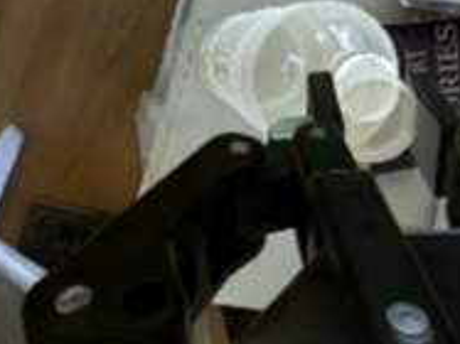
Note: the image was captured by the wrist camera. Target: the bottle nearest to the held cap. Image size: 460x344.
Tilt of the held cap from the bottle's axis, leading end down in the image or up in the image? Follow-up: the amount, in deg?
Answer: up, 12 degrees

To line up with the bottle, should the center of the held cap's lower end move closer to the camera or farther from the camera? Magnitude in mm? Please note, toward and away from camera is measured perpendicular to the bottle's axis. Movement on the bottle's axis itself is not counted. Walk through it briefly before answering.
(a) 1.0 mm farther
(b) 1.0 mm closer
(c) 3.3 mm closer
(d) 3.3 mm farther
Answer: Leading end at (367, 109), bottle at (371, 88)
Gap along the axis ≈ 7.9 mm
Pushed straight on, it lands at (356, 106)
Its miss has a component of 9.2 px closer to the camera
Scale that way ≈ 2.76 px/mm
Offset = 9.2 / 2.76 = 3.3 mm
Answer: d

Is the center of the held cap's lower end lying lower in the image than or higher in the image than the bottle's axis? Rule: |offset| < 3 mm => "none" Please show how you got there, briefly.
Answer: Leading end at (367, 109), bottle at (371, 88)
Gap along the axis ≈ 7.9 mm
Pushed straight on, it lands at (356, 106)
Its miss has a component of 21.0 px down in the image
Scale that way ≈ 3.03 px/mm
Offset = 21.0 / 3.03 = 6.9 mm
Answer: lower

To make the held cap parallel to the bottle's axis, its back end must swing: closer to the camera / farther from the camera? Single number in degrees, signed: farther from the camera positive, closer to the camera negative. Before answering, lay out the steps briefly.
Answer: Leading end at (367, 109)
10 mm back along its center line: (373, 119)
If it were straight, that would be at (382, 114)
The difference has a component of 6.4 px closer to the camera
At about 3.04 px/mm, that's 6.4 / 3.04 = 2.1 mm
Its back end leans asin(2.1 / 10) = 12° that way, so its leading end points farther from the camera
Answer: +12
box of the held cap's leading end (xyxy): [323, 66, 411, 151]
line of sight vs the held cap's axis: 20 degrees
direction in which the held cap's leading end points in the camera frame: [-0.02, -0.18, 0.98]
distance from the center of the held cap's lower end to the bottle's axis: 7.7 mm
